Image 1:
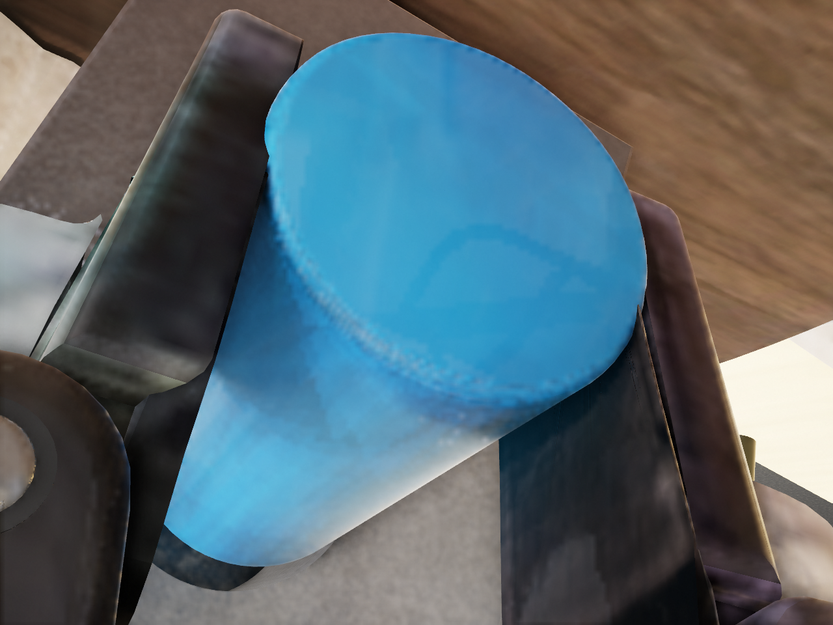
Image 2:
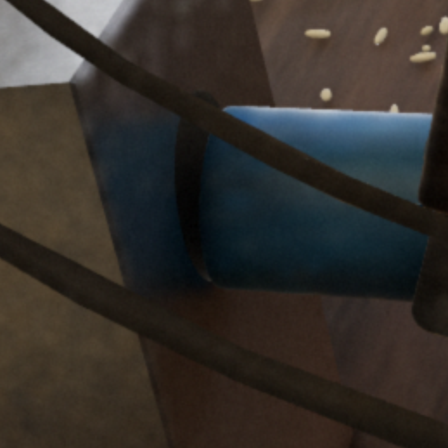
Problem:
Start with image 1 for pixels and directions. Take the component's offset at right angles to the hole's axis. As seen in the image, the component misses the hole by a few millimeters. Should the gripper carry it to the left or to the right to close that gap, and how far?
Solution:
To the left, 1.5 mm
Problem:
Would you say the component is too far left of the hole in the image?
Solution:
No
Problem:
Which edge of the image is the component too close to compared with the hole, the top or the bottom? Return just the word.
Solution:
top
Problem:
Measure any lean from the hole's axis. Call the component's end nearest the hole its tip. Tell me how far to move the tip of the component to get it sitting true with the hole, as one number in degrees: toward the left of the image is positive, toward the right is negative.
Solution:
-3°
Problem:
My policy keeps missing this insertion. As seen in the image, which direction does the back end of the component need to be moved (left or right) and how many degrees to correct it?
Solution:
Left, 3 degrees
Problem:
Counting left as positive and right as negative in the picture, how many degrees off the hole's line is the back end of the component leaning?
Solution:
-3°
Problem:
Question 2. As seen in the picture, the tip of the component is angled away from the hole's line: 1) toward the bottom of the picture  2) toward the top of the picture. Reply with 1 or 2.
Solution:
1
